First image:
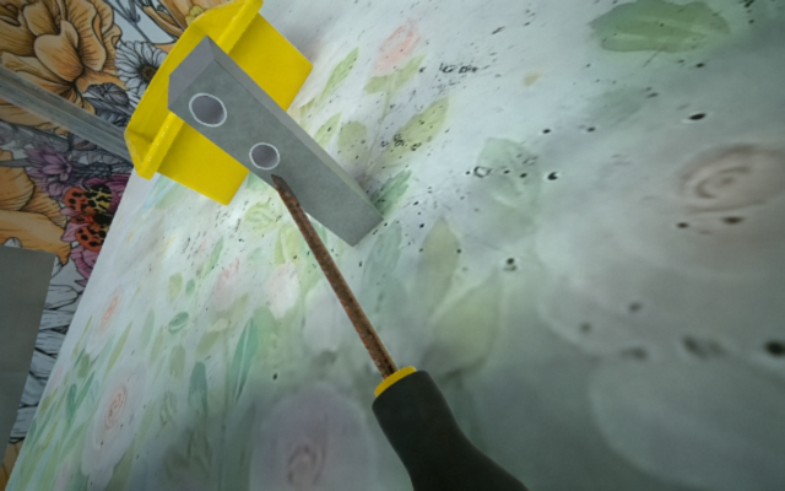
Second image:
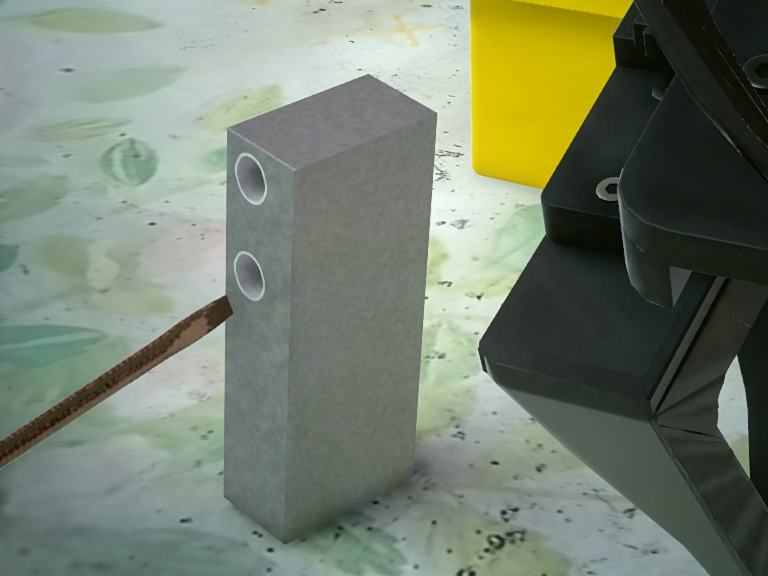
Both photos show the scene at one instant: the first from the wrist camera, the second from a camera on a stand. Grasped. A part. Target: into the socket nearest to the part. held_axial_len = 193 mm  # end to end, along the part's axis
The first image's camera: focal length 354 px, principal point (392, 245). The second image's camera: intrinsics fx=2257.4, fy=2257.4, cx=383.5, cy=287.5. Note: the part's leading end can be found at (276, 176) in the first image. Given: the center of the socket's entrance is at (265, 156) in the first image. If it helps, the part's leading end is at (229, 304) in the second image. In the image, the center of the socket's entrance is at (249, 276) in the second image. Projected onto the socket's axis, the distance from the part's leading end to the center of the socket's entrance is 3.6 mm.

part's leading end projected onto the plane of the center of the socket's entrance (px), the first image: (274, 172)
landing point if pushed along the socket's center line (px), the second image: (241, 298)
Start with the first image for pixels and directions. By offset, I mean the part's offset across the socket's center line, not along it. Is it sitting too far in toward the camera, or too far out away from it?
Too far out away from it
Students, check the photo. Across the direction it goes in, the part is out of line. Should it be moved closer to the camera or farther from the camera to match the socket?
Closer
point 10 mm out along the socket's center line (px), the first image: (269, 167)
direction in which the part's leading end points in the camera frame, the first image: [-0.51, -0.69, 0.51]
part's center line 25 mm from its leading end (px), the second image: (145, 359)
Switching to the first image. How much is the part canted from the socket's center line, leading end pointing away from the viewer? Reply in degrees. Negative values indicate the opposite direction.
-11
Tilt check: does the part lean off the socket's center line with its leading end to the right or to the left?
left
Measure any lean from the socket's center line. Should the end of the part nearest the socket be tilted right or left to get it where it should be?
right
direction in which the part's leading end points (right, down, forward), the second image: [0.74, -0.51, 0.44]
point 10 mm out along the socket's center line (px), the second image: (215, 290)
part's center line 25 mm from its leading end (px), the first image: (298, 214)
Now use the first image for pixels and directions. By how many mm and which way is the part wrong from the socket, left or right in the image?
1 mm right
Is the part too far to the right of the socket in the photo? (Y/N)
Y
